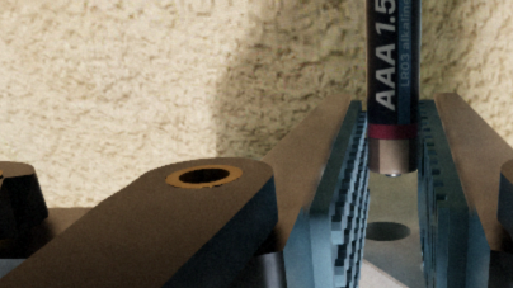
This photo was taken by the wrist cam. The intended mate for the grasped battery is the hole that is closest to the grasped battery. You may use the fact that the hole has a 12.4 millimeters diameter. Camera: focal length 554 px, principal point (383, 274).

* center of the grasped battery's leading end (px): (392, 175)
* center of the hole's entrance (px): (383, 230)
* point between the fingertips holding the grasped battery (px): (393, 158)
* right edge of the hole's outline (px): (411, 231)
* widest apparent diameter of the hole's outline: 55 px
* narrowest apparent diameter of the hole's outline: 20 px
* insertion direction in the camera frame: [-0.01, 0.90, 0.43]
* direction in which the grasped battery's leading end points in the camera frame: [0.00, 0.93, 0.36]
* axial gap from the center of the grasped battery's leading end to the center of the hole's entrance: 14.8 mm
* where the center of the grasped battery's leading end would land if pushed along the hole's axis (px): (391, 243)

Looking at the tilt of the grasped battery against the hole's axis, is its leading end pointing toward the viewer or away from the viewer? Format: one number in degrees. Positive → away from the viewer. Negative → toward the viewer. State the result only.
-4

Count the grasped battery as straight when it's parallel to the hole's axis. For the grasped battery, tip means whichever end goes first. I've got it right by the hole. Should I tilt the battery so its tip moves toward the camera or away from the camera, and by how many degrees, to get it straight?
Tip away from the camera, 4°

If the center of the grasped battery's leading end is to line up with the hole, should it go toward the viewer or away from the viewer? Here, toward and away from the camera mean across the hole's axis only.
away

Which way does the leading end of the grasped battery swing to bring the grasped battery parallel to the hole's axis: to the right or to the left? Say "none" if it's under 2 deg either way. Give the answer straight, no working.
none
